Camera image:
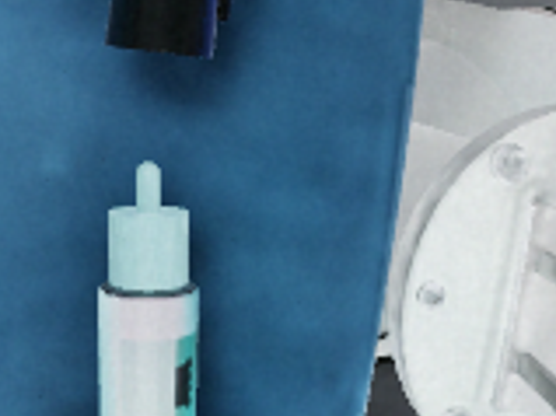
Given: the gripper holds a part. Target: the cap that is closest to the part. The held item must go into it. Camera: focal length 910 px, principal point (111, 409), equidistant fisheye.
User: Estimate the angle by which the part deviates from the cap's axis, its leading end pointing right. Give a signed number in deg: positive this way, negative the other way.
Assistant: -7
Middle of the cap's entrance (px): (158, 52)
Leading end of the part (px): (148, 161)
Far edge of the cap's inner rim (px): (158, 52)
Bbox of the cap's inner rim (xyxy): [112, 47, 204, 58]
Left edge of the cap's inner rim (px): (111, 46)
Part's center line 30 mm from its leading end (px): (148, 346)
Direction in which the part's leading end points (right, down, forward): [-0.01, -0.93, -0.36]
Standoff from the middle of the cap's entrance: 17.2 mm
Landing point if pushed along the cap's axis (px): (161, 52)
